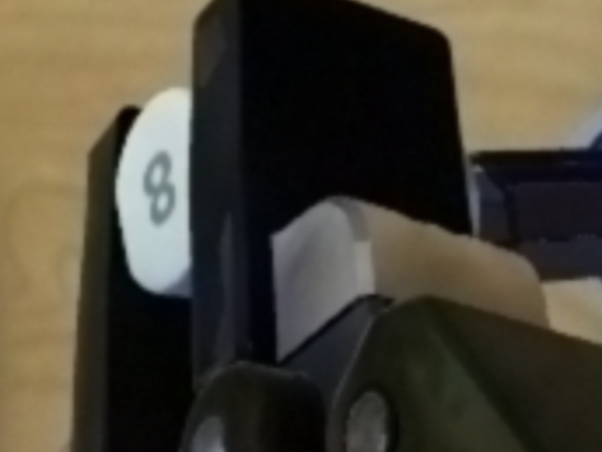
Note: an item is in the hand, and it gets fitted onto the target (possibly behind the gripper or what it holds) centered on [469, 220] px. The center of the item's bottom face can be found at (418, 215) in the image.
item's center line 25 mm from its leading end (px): (186, 190)
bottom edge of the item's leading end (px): (416, 314)
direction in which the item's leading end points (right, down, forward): [0.85, 0.18, 0.50]
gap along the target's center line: 0.008 m
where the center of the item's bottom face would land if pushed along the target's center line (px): (480, 211)
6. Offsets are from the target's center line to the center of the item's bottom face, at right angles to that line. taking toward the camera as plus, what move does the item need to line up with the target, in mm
-2 mm
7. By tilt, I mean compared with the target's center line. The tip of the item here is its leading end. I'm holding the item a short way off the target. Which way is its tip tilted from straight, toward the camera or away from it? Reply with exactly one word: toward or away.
toward
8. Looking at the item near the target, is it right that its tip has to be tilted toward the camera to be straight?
No
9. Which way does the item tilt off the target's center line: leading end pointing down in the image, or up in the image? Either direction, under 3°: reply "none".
down
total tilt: 8°
